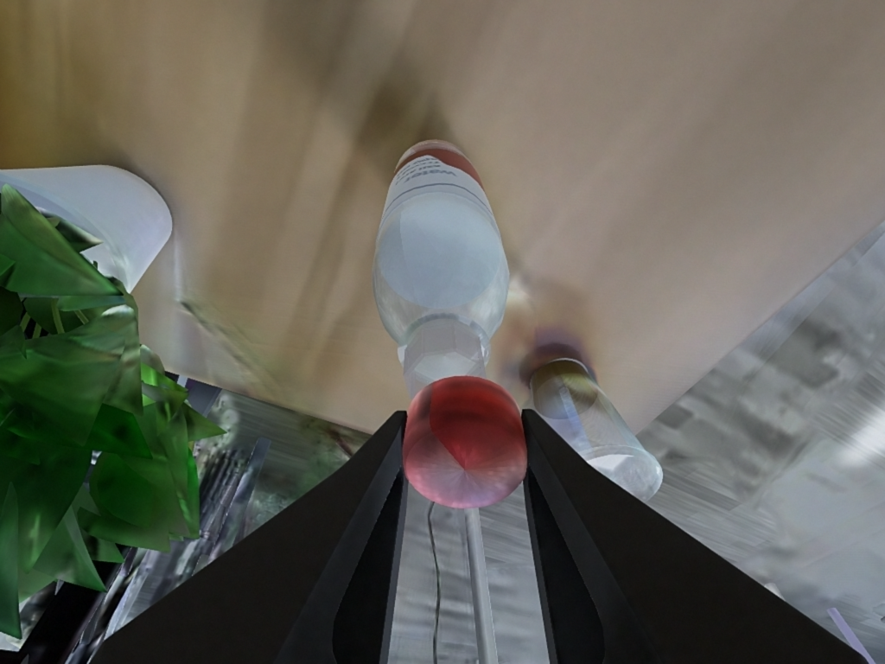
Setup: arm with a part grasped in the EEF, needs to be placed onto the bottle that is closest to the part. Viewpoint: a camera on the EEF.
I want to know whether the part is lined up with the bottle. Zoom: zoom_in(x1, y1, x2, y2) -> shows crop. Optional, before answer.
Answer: zoom_in(330, 310, 540, 520)
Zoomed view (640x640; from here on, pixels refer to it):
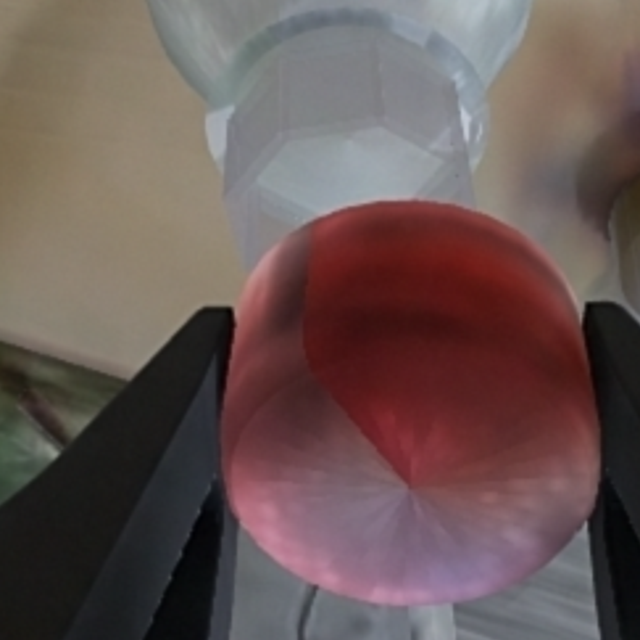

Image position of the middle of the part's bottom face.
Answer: [408, 341]

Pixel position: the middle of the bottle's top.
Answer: [351, 218]

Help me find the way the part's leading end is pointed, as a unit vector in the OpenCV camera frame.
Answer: [0.03, -0.51, 0.86]

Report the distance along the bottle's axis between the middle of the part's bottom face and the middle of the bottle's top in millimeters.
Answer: 17 mm

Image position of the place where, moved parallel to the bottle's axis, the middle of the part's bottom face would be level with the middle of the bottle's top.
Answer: [395, 217]

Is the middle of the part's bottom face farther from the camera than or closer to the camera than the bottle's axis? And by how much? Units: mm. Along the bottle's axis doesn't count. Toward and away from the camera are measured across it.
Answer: 0 mm

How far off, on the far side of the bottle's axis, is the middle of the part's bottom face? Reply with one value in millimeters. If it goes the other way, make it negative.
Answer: 0

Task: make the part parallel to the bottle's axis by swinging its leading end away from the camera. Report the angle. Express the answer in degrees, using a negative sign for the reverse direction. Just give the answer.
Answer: -5

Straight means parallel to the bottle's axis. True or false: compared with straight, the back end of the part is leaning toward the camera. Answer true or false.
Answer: true

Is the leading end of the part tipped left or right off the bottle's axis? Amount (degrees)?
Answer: 3° right

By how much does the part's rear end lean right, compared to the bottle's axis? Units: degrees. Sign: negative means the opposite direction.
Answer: -3
